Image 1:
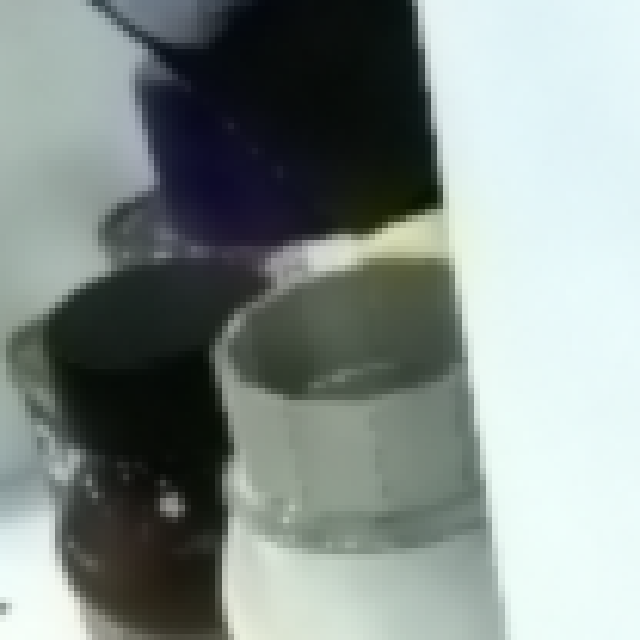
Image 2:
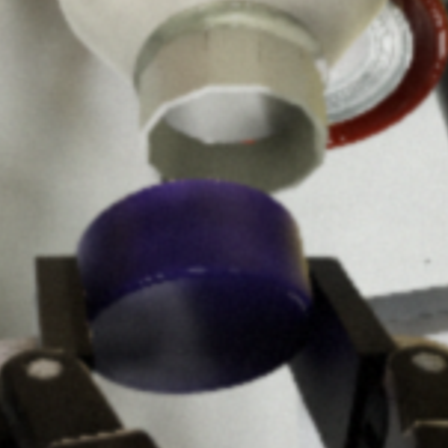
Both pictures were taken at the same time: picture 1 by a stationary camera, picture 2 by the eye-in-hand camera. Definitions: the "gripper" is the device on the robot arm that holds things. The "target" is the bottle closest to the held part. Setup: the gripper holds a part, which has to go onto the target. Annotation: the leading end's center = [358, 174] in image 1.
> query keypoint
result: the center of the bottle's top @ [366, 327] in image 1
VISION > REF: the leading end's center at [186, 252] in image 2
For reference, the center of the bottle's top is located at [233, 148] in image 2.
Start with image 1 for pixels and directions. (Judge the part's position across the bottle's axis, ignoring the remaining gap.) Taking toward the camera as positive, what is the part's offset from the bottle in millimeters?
9 mm

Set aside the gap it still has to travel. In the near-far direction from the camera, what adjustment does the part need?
Move it farther from the camera.

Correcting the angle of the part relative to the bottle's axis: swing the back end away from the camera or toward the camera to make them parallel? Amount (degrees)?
Toward, 5°

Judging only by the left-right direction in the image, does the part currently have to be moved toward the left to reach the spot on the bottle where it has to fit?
Yes

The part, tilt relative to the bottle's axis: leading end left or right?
Right

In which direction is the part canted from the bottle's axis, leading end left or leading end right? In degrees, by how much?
Right, 5°
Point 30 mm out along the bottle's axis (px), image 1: [327, 85]
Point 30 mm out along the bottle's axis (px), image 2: [237, 290]
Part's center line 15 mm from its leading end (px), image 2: [195, 327]
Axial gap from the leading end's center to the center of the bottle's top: 23 mm
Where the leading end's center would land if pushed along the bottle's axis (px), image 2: [186, 149]
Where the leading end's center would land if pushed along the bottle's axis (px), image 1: [388, 359]

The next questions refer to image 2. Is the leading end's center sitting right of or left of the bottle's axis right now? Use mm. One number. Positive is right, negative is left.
-9

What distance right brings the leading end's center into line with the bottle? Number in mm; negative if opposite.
+9

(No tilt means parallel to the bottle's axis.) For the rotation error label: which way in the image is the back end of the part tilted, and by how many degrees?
Right, 6°

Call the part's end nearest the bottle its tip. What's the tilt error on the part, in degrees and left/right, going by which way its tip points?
6° left
